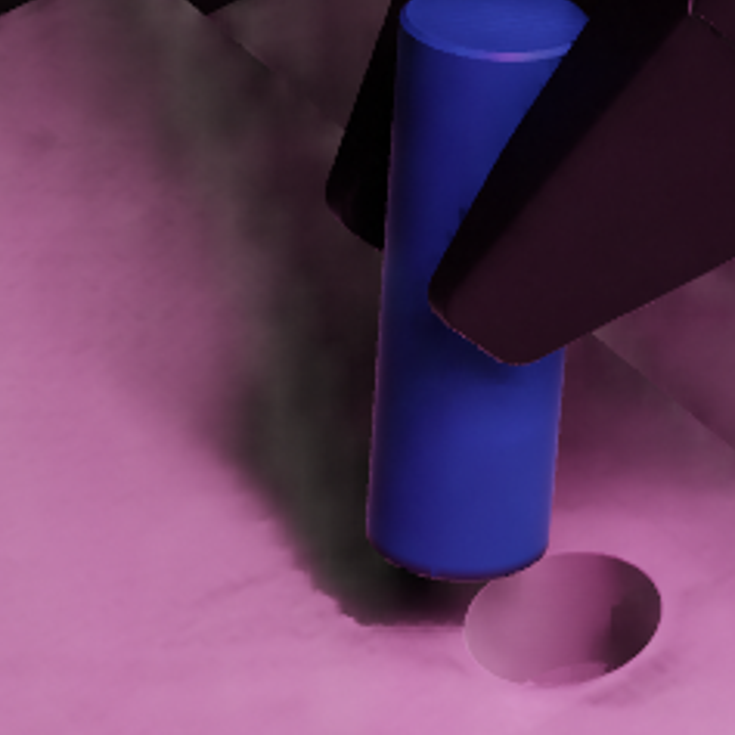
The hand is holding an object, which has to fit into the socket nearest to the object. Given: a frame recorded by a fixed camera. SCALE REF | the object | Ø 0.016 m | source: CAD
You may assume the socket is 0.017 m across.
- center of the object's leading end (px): (457, 539)
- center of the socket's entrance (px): (562, 616)
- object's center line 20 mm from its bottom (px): (472, 334)
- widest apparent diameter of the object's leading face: 183 px
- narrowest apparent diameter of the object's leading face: 89 px
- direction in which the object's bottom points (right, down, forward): [-0.08, 0.89, 0.44]
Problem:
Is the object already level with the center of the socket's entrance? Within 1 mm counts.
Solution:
no
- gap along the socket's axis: 6.4 mm
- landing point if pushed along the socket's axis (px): (468, 593)
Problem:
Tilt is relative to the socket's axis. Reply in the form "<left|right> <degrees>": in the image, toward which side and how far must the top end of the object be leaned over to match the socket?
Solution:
left 14
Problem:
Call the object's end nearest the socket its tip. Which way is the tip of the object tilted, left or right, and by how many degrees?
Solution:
Left, 14 degrees
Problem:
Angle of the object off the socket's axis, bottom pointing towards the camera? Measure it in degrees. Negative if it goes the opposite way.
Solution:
11
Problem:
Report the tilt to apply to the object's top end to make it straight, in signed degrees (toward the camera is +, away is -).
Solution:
+11°
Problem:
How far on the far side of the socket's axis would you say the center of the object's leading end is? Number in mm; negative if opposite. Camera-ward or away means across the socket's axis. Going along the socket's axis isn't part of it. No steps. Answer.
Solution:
5.4
